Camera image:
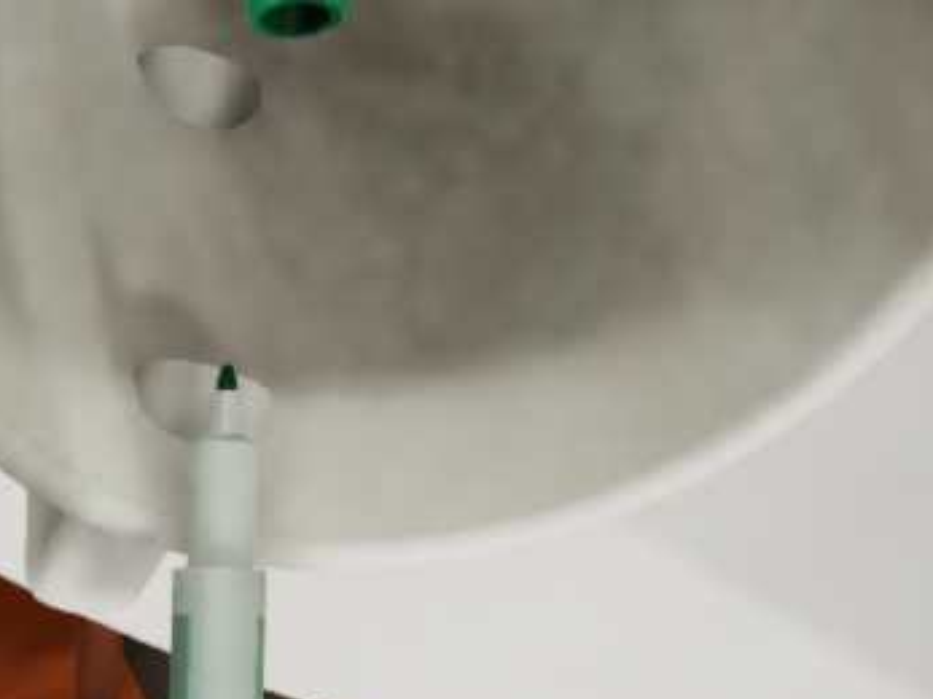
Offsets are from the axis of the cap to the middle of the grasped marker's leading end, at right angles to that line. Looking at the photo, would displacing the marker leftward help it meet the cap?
No
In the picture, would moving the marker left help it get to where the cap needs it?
No
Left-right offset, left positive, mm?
5.8 mm
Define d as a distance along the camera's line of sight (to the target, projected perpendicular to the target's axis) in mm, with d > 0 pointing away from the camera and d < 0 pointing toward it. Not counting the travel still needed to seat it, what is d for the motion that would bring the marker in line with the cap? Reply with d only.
-1.4
